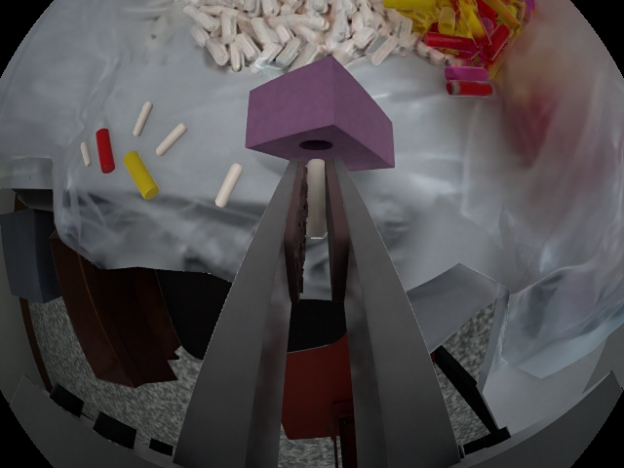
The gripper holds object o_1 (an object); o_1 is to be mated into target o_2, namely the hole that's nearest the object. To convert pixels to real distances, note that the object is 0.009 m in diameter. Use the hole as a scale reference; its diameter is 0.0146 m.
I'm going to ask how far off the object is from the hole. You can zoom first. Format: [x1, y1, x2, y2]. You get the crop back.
[250, 120, 380, 250]
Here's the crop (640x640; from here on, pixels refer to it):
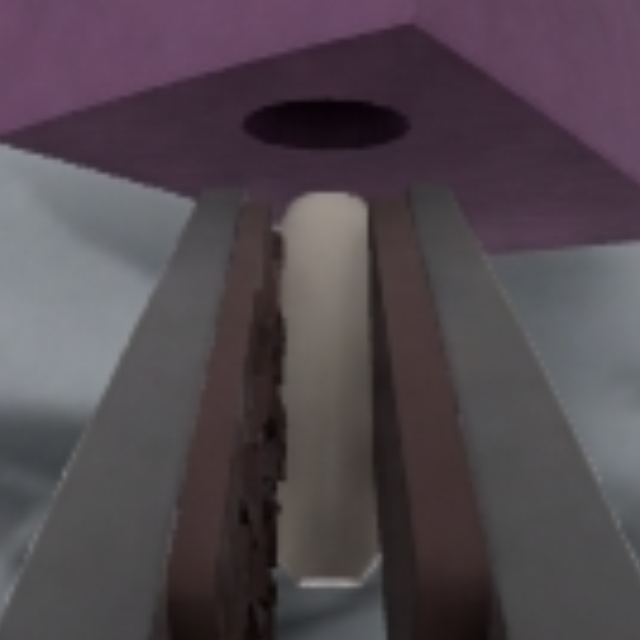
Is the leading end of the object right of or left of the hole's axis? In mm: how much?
right, 0.3 mm
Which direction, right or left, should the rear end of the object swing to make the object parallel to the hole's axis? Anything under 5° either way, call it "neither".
neither
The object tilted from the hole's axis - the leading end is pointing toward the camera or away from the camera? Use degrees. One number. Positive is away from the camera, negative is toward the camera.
11.6
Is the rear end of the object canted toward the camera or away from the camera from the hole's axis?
toward
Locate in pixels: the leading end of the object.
(328, 204)
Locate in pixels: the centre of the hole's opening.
(326, 126)
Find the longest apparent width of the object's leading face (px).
90 px
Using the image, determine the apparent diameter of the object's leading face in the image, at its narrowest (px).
39 px
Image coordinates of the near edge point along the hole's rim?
(326, 98)
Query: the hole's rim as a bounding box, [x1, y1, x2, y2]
[240, 98, 411, 150]
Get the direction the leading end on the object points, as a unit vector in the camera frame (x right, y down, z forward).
[0.01, -0.99, 0.15]
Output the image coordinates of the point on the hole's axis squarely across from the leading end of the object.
(325, 203)
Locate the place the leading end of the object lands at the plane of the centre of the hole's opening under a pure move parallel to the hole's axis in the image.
(329, 127)
